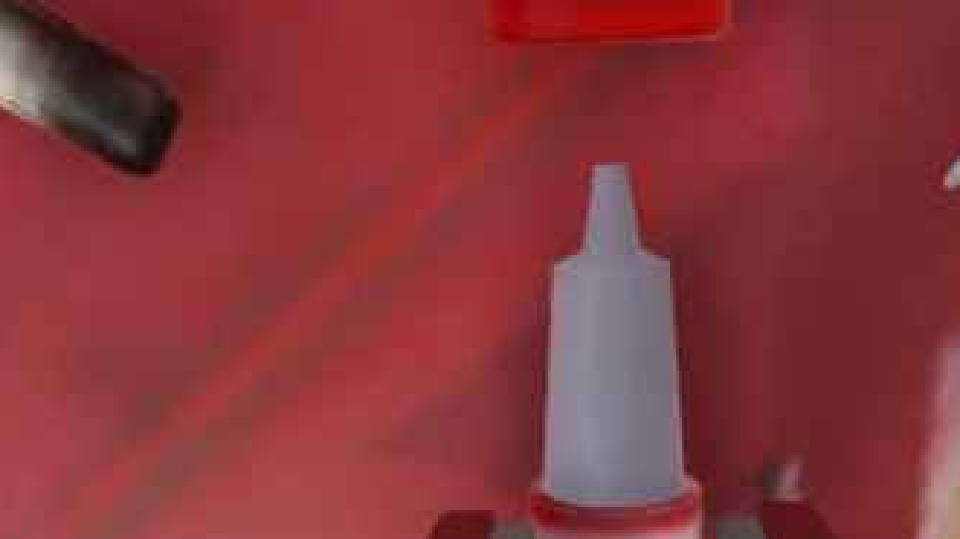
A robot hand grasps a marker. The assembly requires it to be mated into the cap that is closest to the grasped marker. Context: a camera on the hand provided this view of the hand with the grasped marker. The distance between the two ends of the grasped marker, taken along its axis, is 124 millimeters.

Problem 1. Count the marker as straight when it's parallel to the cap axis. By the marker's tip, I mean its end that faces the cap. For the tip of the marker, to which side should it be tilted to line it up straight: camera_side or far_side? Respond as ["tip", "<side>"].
["tip", "camera_side"]
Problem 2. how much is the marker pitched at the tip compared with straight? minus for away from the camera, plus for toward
-5°
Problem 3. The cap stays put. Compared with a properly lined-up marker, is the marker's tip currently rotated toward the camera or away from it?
The tip is rotated 5° away from the camera.
